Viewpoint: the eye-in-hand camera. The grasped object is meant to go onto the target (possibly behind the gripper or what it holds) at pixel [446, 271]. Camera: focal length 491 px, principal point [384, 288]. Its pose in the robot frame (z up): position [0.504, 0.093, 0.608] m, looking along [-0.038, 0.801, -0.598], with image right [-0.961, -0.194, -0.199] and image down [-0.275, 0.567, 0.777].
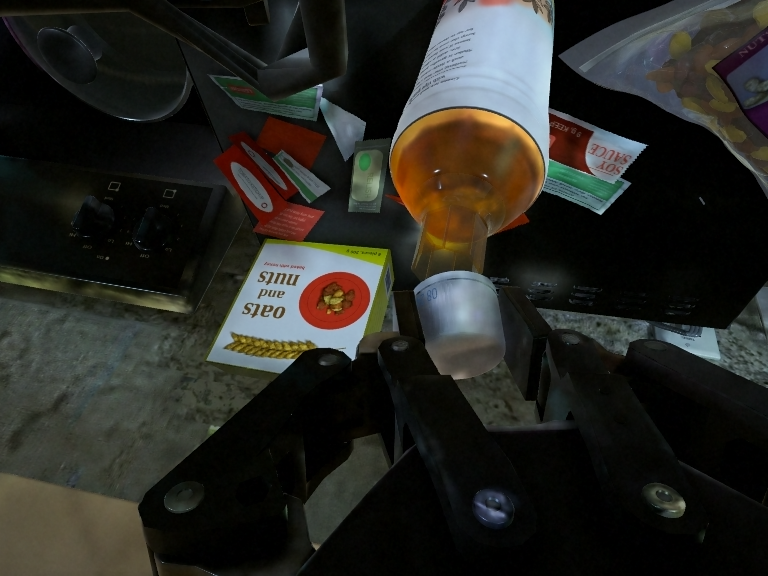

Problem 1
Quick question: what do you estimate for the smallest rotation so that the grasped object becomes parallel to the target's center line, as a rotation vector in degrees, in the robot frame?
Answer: [-5, 12, 0]
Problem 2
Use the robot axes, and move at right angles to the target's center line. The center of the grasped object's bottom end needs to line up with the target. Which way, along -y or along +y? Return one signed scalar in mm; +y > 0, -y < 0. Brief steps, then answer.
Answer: Move right ≈ -3.9 mm, along [-0.98, -0.21, 0.00]
Move to the far side ≈ -5.4 mm, along [-0.21, 0.98, 0.00]
y: -3.9 × -0.21 + -5.4 × 0.98 = -4.5 mm
Answer: -4.5
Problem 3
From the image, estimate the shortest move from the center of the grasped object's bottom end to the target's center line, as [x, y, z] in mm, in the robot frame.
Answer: [4.9, -4.5, 0.0]
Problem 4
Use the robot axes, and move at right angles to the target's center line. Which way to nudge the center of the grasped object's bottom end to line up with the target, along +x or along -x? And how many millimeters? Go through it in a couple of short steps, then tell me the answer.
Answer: Move right ≈ -3.9 mm, along [-0.98, -0.21, 0.00]
Move to the far side ≈ -5.4 mm, along [-0.21, 0.98, 0.00]
x: -3.9 × -0.98 + -5.4 × -0.21 = 5.0 mm
Answer: 5.0 mm +x
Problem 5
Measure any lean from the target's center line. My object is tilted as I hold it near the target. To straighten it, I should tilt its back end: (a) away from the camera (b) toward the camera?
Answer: a
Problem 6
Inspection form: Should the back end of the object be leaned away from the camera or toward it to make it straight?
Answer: The back end should be leaned 2° away from the camera.
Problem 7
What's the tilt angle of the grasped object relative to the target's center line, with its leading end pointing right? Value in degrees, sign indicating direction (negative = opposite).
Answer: -12
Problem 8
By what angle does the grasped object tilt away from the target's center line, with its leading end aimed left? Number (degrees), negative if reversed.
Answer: 12
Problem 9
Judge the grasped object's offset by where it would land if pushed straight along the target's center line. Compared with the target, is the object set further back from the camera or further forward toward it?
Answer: Further back
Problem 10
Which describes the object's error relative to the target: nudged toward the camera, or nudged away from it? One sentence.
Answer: It's nudged away from the camera.
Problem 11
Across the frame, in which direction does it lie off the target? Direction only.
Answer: right
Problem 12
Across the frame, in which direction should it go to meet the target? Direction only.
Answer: left
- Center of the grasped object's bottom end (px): [452, 299]
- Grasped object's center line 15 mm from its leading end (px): [457, 334]
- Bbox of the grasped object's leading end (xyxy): [409, 270, 496, 324]
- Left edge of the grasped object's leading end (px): [409, 299]
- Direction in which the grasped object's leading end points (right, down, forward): [-0.02, -0.77, 0.64]
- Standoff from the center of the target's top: 7.9 mm
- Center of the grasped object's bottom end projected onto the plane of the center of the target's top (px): [455, 282]
